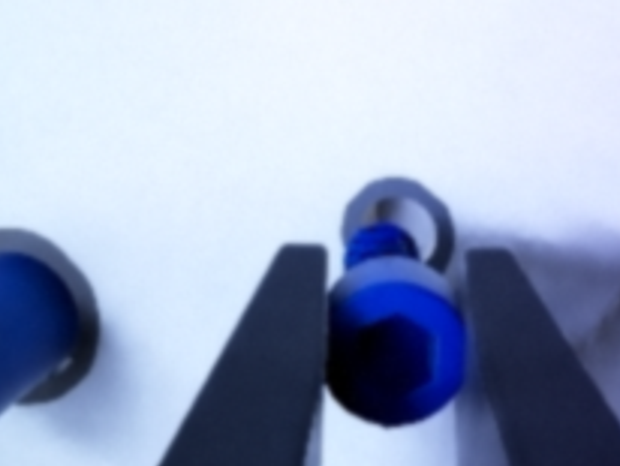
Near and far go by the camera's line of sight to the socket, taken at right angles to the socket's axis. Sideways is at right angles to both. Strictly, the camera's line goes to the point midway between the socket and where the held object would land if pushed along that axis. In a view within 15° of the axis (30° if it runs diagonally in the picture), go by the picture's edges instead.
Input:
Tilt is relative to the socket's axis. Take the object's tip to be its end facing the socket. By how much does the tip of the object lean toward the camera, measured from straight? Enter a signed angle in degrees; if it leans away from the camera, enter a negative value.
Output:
-8.0°
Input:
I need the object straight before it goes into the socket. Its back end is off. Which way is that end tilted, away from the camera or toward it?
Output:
Toward the camera.
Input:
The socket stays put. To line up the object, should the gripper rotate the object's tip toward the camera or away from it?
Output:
Rotate the tip 8.0° toward the camera.
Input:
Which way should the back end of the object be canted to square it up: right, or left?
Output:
It should be canted left.
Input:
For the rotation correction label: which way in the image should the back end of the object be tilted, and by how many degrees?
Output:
Left, 10.5°
